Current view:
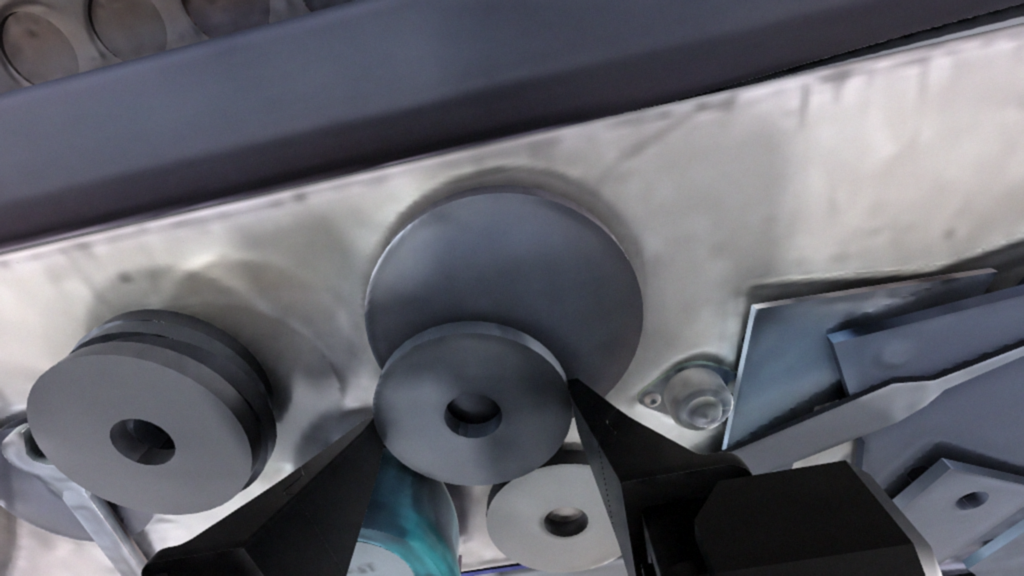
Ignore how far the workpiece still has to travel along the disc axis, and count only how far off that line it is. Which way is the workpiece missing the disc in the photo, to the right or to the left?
It's missing it to the left.
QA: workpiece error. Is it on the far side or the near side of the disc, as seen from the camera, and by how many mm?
Far side, 33 mm
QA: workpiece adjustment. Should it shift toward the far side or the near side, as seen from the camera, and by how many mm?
Near side, 33 mm
